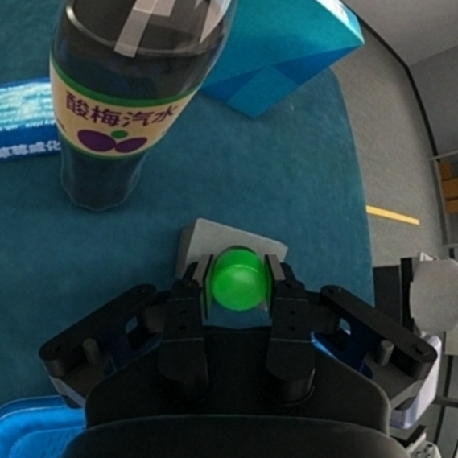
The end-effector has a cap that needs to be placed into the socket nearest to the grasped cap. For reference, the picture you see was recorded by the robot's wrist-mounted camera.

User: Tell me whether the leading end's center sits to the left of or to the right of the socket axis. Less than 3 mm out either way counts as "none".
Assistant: none

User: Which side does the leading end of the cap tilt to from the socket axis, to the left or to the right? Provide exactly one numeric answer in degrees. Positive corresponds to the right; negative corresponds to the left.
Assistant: 4

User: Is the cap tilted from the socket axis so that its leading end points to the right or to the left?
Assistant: Right

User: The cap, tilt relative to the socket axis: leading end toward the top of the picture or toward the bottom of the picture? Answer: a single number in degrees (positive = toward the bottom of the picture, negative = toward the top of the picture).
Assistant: -15

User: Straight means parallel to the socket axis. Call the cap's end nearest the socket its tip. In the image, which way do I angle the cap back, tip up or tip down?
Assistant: Tip down

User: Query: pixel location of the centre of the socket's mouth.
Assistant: (237, 268)

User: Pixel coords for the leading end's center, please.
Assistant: (239, 272)

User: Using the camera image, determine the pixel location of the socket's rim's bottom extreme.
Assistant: (237, 291)

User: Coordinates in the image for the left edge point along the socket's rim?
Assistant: (213, 269)

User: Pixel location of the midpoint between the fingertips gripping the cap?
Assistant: (239, 273)

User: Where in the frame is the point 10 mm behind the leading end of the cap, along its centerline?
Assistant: (239, 280)

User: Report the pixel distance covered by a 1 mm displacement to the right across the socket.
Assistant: 1.5

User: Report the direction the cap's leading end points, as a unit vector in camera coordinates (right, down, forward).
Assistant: [-0.01, -0.43, 0.90]

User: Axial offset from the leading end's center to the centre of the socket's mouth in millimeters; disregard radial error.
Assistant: Can't tell exactly when looking along the axis: about 15 to 34 mm. A side view would help.

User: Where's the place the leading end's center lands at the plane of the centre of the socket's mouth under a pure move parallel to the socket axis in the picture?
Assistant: (237, 266)

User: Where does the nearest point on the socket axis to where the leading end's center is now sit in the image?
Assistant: (238, 275)
